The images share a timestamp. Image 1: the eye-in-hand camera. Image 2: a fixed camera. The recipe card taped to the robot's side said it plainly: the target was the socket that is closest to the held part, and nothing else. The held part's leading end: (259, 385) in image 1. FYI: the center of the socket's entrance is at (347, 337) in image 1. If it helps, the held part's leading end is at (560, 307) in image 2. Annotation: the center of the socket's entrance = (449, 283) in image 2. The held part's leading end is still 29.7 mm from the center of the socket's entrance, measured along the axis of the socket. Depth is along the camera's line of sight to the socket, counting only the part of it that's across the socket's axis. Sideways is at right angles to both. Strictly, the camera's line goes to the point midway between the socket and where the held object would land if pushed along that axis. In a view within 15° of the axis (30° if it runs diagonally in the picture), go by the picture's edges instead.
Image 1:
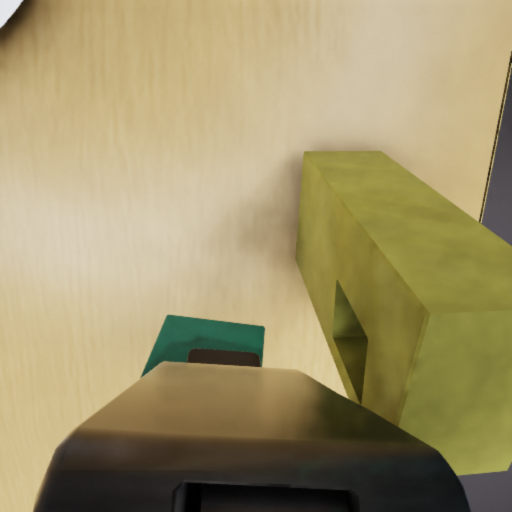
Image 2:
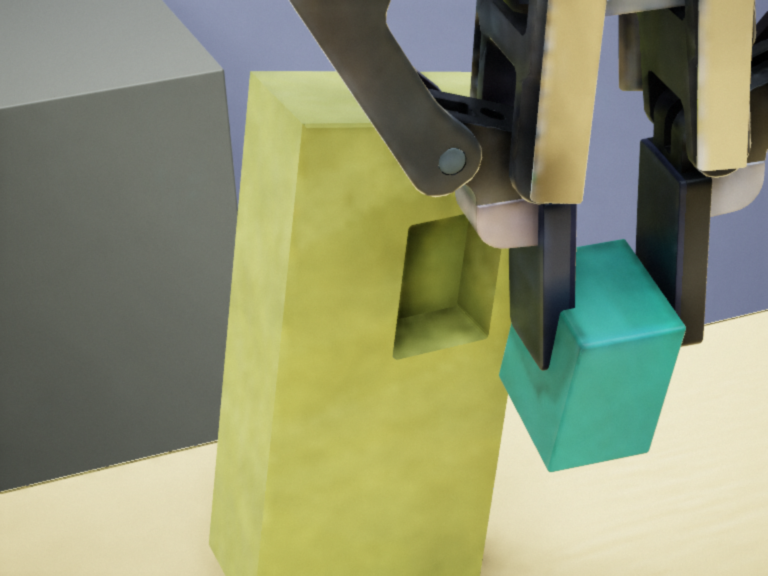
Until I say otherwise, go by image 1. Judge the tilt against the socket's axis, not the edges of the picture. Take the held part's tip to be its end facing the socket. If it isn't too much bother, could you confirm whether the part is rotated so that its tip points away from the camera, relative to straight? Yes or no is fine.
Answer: No
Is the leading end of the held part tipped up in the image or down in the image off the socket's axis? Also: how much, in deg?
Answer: 10° down
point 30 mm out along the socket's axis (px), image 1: (257, 342)
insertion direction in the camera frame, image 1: [0.99, -0.03, 0.10]
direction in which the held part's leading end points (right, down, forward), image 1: [0.99, 0.11, -0.02]
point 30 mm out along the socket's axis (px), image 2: (505, 340)
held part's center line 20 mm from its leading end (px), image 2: (594, 362)
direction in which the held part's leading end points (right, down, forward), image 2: [-0.27, -0.55, 0.79]
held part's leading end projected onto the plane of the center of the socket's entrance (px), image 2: (502, 253)
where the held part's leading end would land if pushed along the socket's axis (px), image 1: (349, 379)
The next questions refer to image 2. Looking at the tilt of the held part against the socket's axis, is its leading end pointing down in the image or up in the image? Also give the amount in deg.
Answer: 10° up
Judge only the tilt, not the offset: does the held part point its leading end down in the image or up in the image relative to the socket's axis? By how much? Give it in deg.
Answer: 10° up
